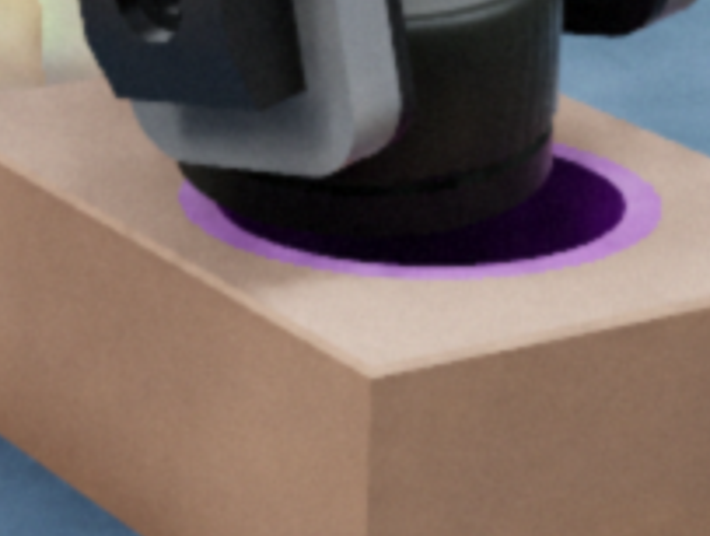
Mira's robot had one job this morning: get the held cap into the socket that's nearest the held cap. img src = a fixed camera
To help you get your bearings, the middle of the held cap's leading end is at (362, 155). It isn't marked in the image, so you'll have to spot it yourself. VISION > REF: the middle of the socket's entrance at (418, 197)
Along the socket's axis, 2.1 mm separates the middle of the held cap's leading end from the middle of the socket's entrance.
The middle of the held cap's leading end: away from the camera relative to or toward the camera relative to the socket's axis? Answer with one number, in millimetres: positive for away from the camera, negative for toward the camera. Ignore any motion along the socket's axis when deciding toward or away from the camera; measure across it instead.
4

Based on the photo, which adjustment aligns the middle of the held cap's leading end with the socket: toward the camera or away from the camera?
Toward

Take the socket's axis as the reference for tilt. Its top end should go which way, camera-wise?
Away from the camera.
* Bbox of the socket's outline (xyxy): [214, 135, 626, 266]
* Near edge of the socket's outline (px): (418, 266)
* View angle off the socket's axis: 71°
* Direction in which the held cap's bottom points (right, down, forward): [0.04, 0.89, 0.45]
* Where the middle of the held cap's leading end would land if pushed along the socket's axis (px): (361, 181)
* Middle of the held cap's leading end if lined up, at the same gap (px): (419, 171)
